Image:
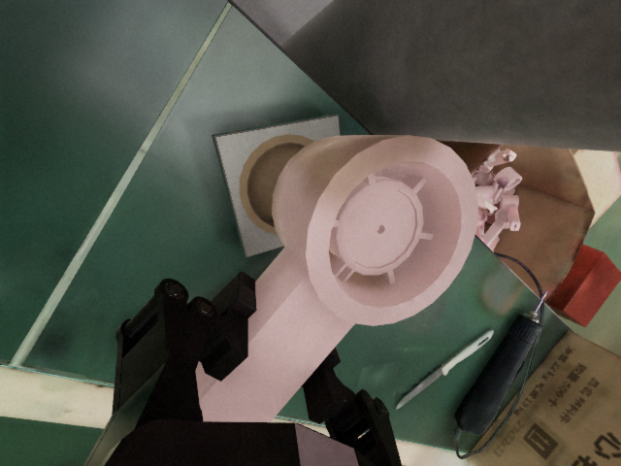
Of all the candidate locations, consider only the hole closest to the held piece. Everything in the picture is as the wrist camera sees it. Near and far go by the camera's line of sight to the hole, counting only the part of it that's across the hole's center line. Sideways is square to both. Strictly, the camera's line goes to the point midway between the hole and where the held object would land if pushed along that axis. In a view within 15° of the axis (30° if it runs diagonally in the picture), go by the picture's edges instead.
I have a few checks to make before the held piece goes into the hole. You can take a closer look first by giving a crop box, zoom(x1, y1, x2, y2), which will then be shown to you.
zoom(160, 60, 430, 330)
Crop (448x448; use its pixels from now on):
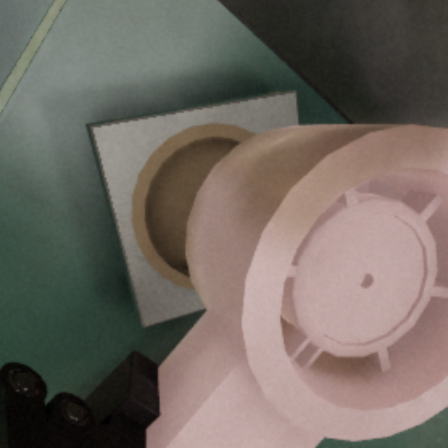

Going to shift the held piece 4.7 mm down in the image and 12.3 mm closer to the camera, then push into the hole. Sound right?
No. That move goes the wrong way. Tilt the held piece's back end 3° farther from the camera, pivoting on its leading end. Move the held piece 4.7 mm down in the image and 12.3 mm farther from the camera. Then push it straight in.
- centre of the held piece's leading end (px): x=293, y=241
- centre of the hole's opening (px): x=217, y=212
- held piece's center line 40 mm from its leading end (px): x=374, y=285
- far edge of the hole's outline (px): x=271, y=244
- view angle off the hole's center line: 21°
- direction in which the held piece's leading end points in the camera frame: [-0.32, -0.30, 0.90]
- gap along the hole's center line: 92.6 mm
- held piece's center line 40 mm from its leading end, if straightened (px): x=382, y=289
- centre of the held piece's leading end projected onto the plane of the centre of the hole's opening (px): x=199, y=189
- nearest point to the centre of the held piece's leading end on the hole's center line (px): x=316, y=274
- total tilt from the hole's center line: 3°
